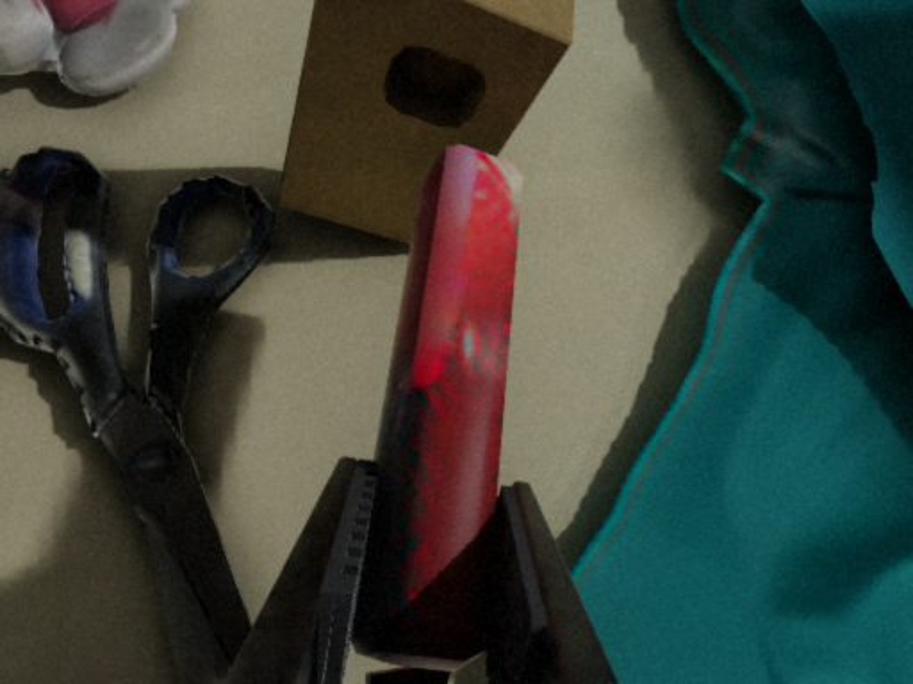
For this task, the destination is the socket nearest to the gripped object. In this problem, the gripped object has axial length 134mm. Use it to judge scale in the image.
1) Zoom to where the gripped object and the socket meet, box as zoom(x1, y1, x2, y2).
zoom(310, 0, 830, 520)
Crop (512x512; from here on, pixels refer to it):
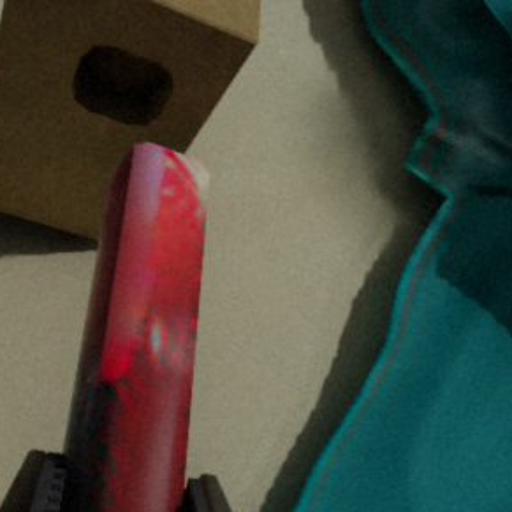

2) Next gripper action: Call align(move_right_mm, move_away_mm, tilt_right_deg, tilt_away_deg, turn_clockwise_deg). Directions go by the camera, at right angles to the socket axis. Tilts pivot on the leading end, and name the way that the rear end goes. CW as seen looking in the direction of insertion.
align(-12.0, -5.2, 0, 1, 0)
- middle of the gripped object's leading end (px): [161, 167]
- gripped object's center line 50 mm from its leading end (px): [136, 359]
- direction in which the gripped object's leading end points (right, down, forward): [0.11, -0.89, 0.44]

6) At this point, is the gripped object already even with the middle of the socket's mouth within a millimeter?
no
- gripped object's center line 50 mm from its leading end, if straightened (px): [138, 360]
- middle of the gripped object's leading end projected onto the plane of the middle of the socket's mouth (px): [168, 112]
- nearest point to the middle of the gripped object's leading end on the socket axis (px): [112, 144]
